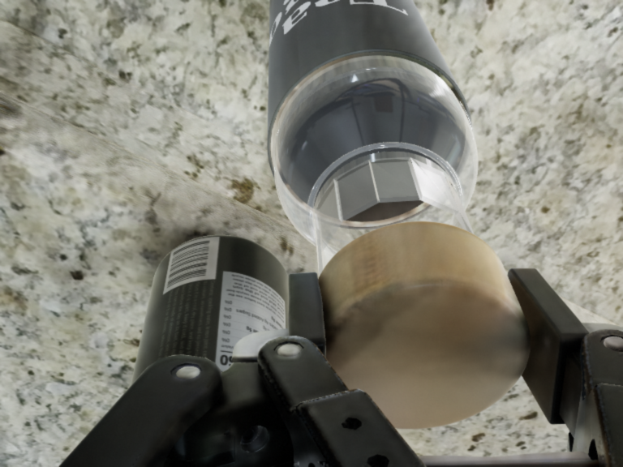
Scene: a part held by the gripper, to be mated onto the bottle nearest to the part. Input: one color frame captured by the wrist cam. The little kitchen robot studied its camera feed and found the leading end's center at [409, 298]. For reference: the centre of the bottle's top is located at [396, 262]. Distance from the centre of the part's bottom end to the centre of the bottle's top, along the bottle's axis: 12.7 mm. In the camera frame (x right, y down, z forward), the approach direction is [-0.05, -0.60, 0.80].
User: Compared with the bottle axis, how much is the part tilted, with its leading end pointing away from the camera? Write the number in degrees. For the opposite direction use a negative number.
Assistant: +1.5
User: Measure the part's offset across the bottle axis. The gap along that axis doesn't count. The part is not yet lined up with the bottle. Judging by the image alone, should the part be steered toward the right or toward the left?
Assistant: Toward the left
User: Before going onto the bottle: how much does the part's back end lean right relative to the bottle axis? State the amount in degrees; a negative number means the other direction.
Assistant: -1.0
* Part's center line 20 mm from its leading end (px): [421, 355]
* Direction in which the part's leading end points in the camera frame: [-0.03, -0.59, 0.81]
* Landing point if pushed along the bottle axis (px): [401, 267]
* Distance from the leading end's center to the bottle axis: 2.3 mm
